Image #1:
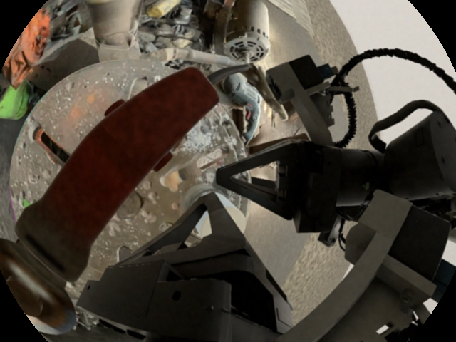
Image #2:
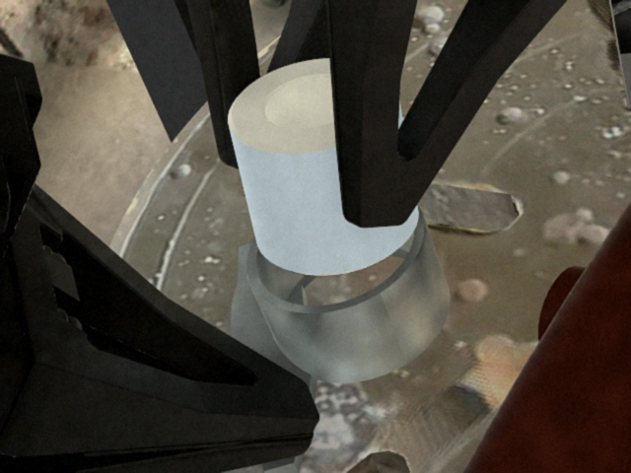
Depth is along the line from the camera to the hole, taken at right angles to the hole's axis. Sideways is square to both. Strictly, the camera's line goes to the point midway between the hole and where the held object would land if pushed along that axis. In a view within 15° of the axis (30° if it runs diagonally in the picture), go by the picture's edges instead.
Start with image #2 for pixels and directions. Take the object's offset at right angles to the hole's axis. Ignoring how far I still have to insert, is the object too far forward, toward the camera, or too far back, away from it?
It's too far forward.
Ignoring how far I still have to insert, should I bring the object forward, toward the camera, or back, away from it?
I should bring it back.
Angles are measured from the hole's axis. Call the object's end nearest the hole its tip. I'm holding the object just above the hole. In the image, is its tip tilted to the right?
No
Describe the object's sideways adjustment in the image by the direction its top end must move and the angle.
Left, 8°
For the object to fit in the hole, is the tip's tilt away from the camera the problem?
No
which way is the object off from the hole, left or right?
right
